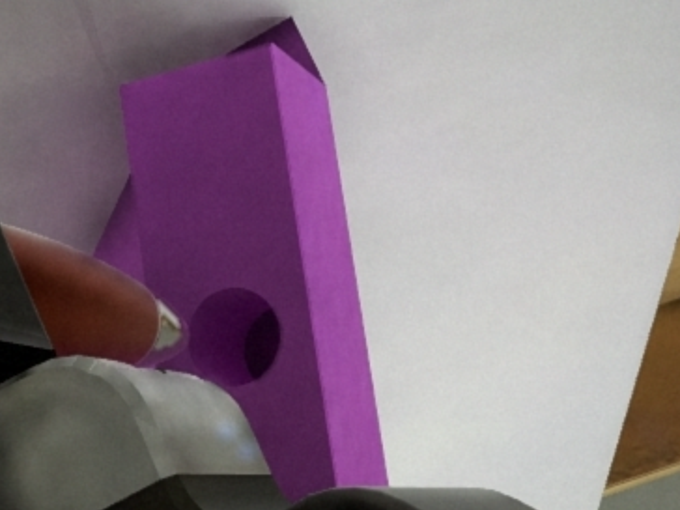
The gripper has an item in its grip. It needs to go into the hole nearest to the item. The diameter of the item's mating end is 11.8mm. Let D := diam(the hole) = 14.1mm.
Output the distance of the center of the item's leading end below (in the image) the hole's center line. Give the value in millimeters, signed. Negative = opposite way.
1.7

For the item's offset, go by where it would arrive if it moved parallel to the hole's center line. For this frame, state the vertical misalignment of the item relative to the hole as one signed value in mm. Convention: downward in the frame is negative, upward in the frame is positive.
-1.7 mm

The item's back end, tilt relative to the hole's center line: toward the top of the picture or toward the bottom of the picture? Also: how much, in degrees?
Up, 1°

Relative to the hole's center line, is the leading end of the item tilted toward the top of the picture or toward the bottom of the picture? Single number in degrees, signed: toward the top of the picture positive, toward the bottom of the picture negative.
-1

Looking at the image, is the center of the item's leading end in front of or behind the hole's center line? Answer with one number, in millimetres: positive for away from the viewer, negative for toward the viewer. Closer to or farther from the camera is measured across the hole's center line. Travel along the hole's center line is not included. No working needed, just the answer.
-5.6

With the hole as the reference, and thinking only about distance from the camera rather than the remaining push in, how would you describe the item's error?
Closer to the camera than the target

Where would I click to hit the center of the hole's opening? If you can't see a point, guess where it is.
(233, 336)

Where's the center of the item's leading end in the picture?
(176, 336)

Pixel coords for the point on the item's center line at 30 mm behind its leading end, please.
(56, 306)

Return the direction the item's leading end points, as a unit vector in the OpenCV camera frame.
[0.47, 0.12, 0.88]

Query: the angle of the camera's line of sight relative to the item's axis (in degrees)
25°

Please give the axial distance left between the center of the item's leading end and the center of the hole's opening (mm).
32.1 mm

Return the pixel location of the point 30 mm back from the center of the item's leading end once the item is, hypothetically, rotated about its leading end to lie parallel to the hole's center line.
(59, 311)

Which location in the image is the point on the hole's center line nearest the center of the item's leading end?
(138, 313)

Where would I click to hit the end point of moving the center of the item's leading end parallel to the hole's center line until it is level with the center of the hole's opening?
(266, 356)
